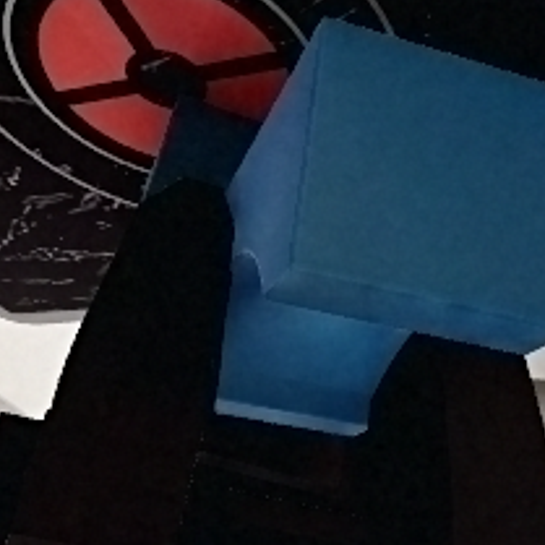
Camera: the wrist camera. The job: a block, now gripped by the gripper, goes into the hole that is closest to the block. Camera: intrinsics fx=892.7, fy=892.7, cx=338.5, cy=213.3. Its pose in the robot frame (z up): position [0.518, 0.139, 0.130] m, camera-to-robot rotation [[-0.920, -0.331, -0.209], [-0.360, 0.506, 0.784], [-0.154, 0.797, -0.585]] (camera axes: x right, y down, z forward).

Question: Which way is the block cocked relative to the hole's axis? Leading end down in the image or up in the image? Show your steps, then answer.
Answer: Leading end at (276, 334)
50 mm back along its center line: (400, 214)
If it were straight, that would be at (410, 157)
The difference has a component of 56.3 px down in the image
At about 7.44 px/mm, that's 56.3 / 7.44 = 7.6 mm
Its back end leans asin(7.6 / 50) = 9° that way, so its leading end points up in the image
Final answer: up
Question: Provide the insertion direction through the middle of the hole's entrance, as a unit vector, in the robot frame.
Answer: [0.00, 1.00, 0.00]
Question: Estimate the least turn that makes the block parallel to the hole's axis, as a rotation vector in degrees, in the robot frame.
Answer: [9, 0, 0]
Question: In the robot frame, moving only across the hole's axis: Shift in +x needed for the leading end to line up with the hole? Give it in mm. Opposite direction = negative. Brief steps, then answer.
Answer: Move right ≈ -1.2 mm, along [-0.99, 0.00, -0.16]
Move down in the image ≈ 1.7 mm, along [-0.16, 0.00, 0.99]
x: -1.2 × -0.99 + 1.7 × -0.16 = 0.9 mm
Final answer: 0.9
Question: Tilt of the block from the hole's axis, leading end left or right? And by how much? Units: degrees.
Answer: 1° right
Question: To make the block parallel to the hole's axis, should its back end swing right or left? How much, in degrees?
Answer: 1° right
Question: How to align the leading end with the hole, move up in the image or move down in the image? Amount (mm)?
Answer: 1.7 mm down
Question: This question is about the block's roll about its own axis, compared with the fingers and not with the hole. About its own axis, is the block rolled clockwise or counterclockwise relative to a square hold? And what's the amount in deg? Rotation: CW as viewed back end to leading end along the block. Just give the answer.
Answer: 3° counterclockwise
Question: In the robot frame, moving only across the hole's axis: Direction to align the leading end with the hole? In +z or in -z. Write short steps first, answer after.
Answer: Move right ≈ -1.2 mm, along [-0.99, 0.00, -0.16]
Move down in the image ≈ 1.7 mm, along [-0.16, 0.00, 0.99]
z: -1.2 × -0.16 + 1.7 × 0.99 = 1.9 mm
Final answer: +z
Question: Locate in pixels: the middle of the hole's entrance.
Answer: (254, 361)
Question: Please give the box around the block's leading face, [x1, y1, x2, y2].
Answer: [169, 234, 369, 438]
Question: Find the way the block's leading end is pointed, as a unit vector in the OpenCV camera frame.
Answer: [-0.33, 0.38, 0.86]
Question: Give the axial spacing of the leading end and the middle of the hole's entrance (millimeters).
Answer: 7.4
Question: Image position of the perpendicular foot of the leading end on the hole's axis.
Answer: (268, 343)
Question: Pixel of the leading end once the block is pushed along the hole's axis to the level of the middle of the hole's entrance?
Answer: (262, 352)
